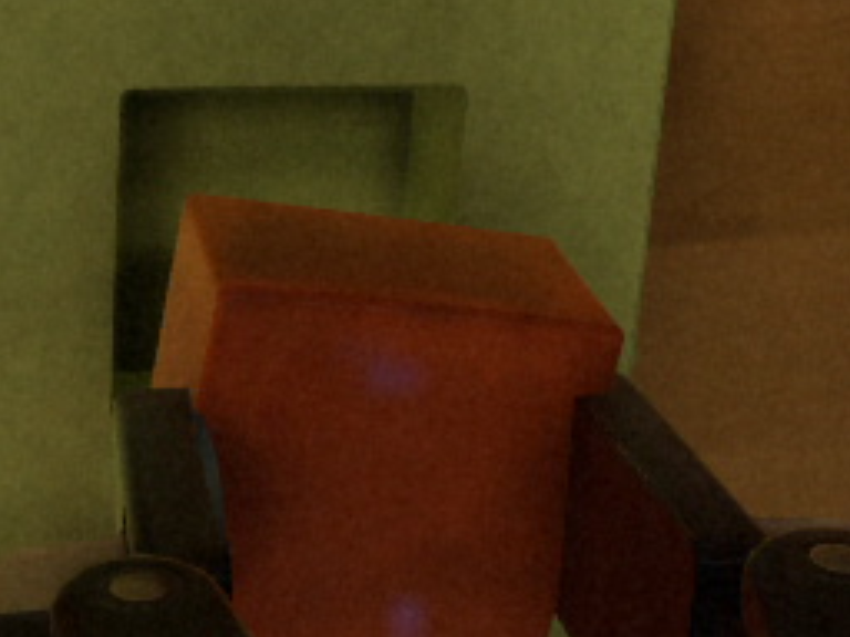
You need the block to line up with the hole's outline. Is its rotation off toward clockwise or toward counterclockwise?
It's off toward clockwise.
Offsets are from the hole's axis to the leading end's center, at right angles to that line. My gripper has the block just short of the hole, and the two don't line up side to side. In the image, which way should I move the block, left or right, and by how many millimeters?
Left, 1 mm
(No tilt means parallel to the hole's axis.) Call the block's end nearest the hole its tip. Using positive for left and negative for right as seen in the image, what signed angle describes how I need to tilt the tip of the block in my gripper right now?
7.0°
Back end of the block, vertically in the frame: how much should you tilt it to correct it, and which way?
2.0°, up
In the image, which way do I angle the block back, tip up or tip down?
Tip down
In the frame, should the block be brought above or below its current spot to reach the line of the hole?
Above
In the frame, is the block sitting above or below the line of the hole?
Below
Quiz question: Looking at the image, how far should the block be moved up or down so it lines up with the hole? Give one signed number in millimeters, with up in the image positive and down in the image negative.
+9 mm
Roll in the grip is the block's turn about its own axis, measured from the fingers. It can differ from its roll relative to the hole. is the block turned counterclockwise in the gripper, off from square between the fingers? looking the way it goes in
no
